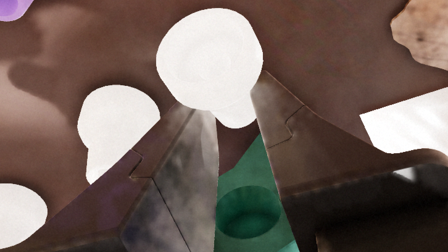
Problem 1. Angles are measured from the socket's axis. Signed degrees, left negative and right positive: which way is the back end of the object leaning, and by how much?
-11°
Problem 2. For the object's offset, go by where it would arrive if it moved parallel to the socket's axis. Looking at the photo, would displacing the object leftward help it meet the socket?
Yes
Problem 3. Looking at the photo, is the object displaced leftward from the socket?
No
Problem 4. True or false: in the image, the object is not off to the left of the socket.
True
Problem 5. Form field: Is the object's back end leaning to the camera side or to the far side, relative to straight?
The back end leans 14° to the camera side.
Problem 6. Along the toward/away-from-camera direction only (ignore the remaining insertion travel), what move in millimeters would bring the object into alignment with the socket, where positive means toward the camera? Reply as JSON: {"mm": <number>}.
{"mm": 7.7}
